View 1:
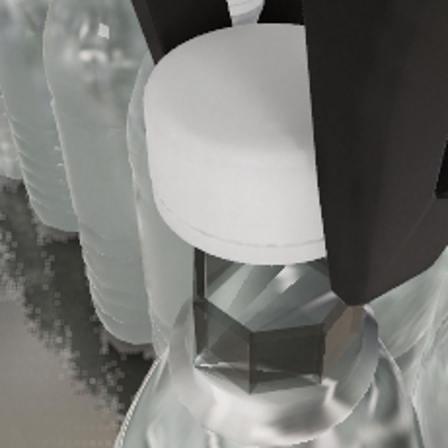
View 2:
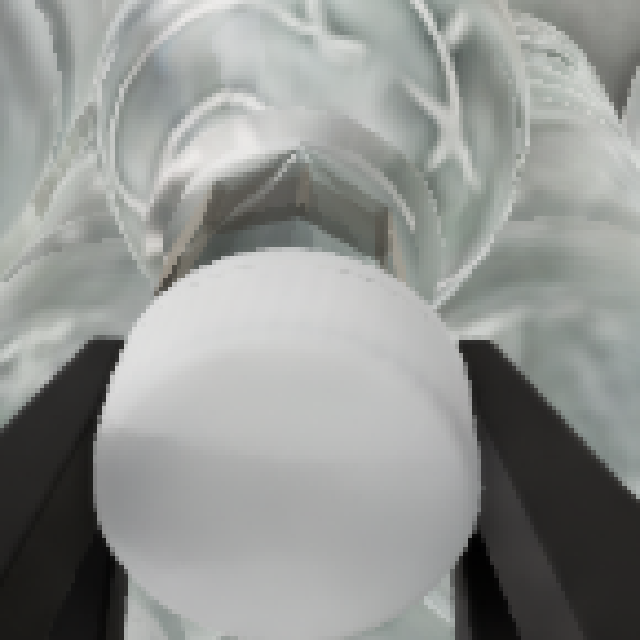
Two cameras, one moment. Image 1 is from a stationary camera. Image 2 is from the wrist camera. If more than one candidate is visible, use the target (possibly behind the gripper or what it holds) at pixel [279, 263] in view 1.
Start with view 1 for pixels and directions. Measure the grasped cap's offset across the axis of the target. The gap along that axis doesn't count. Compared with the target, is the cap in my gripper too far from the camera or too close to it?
It's too far from the camera.
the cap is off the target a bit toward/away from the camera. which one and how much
away, 1.7 mm
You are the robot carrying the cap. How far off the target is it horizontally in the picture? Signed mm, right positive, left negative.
-0.7 mm
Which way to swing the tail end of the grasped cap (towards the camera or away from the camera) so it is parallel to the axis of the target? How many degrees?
towards, 1°
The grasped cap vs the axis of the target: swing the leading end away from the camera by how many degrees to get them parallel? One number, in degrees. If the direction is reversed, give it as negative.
1
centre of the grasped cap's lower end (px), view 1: (276, 175)
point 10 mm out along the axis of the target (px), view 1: (281, 209)
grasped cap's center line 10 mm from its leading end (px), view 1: (278, 108)
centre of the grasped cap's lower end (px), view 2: (292, 404)
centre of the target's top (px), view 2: (281, 321)
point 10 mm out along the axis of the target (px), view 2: (273, 375)
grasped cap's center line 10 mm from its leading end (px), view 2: (286, 473)
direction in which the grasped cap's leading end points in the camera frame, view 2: [0.05, -0.23, 0.97]
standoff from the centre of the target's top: 13.9 mm
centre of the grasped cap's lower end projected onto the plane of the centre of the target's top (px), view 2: (301, 326)
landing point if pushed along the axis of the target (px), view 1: (274, 253)
